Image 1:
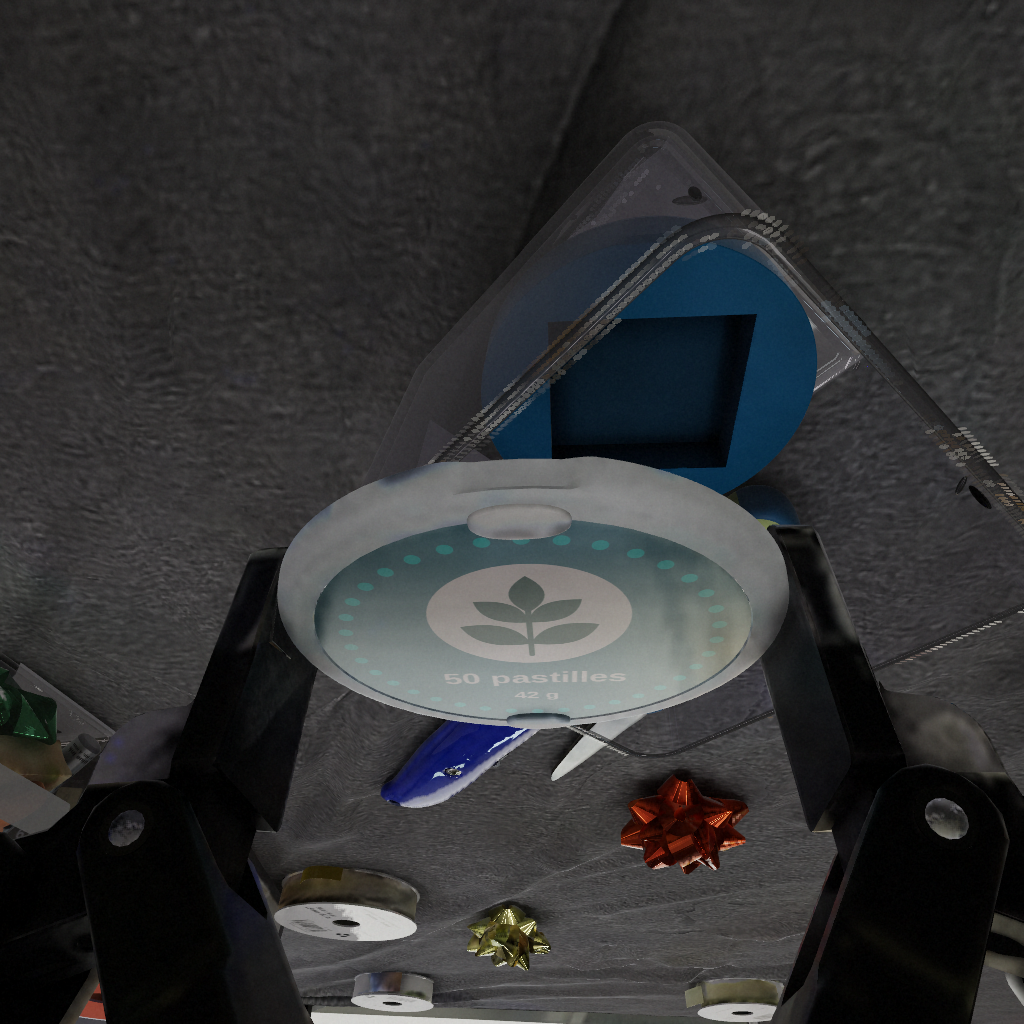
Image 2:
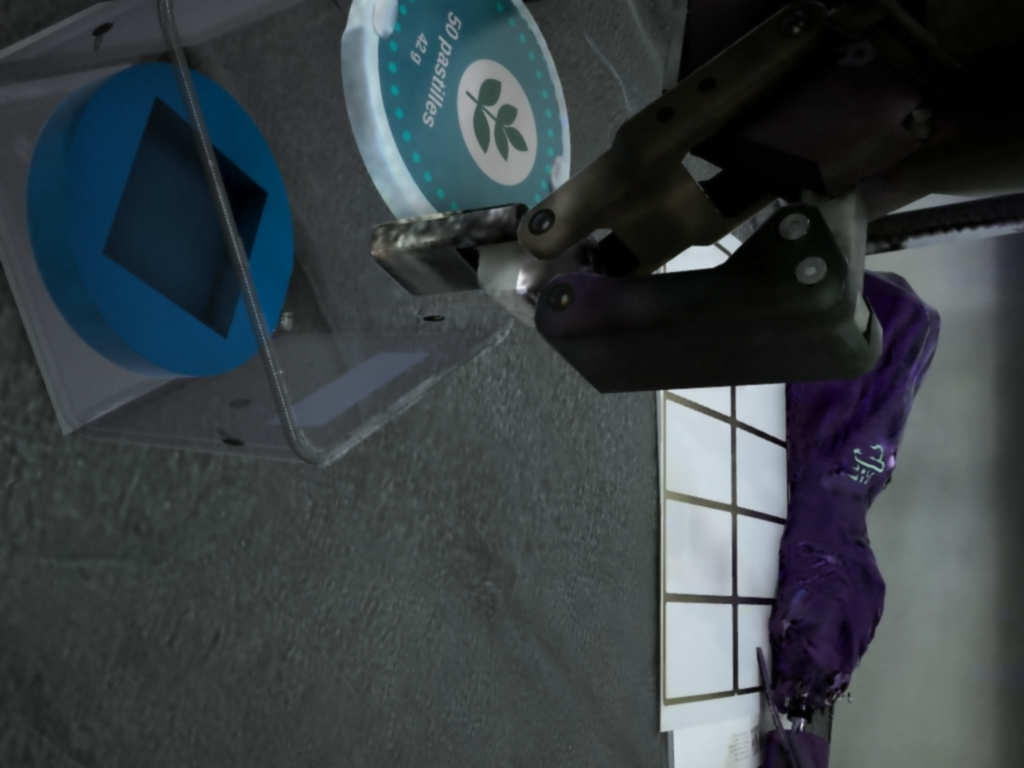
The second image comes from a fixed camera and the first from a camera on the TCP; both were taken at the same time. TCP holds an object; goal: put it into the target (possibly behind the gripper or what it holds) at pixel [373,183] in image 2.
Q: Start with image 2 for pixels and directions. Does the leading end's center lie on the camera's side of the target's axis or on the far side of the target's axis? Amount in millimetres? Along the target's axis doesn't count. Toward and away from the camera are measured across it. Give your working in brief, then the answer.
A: Image 2: leading end at (460, 108), target at (373, 183)
Image 1: leading end at (530, 613), target at (675, 592)
Let g be the gap along the axis, d the offset away from image 2's camera, and s the offset downward in image 2
s ≈ -12.4 mm
In image 2 it looks 23.6 mm out along the axis: 0.82 g + 0.57 d + 0.02 s = 23.6
In image 1 it looks 0.4 mm out along the axis: 0.79 g - 0.53 d - 0.31 s = 0.4
Solving: g = 12.1 mm, d = 24.5 mm
Final answer: far side, 24.5 mm
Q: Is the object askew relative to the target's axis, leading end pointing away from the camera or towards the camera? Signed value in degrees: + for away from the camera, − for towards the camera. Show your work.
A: If it were straight, the object would be seen about 60° from end-on
It's seen about 53° from end-on
Its tail end leans 60 - 53 = 7° towards the camera, so its leading end points away from the camera
Final answer: 7
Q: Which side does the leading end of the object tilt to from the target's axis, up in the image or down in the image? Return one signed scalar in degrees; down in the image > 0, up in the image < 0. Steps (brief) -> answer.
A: Leading end at (460, 108)
10 mm back along its center line: (493, 97)
If it were straight, that would be at (497, 100)
The difference has a component of 3.7 px up in the image
At about 4.47 px/mm, that's 3.7 / 4.47 = 0.8 mm
Its tail end leans asin(0.8 / 10) = 5° that way, so its leading end points down in the image
Final answer: 5
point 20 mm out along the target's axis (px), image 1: (691, 690)
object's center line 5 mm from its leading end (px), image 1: (531, 642)
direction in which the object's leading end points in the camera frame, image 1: [0.01, -0.80, 0.60]
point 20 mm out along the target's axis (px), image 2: (448, 168)
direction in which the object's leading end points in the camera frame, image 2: [-0.79, 0.11, 0.61]
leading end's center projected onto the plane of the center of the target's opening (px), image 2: (417, 118)
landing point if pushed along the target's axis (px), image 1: (532, 557)
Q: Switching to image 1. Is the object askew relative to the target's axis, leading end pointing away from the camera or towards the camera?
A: towards
